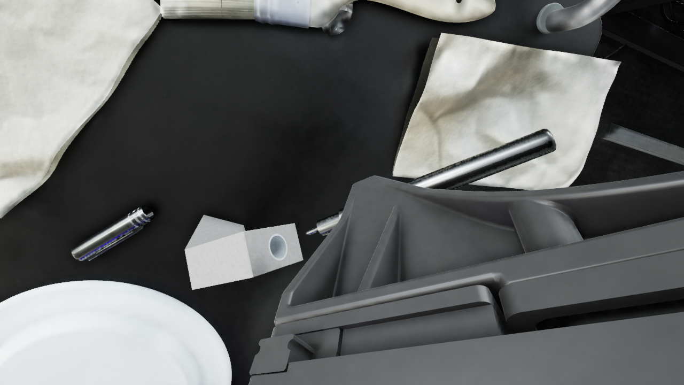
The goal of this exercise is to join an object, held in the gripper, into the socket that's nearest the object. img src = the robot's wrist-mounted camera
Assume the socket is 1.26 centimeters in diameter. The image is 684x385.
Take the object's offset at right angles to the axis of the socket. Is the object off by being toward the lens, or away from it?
Toward the lens, 8 mm.
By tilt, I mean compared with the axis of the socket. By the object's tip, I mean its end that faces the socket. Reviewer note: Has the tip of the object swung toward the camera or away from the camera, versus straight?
The tip has swung 4° toward the camera.
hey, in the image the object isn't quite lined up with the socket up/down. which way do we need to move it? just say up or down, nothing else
down
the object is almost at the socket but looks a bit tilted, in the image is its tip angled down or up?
its tip is angled down.
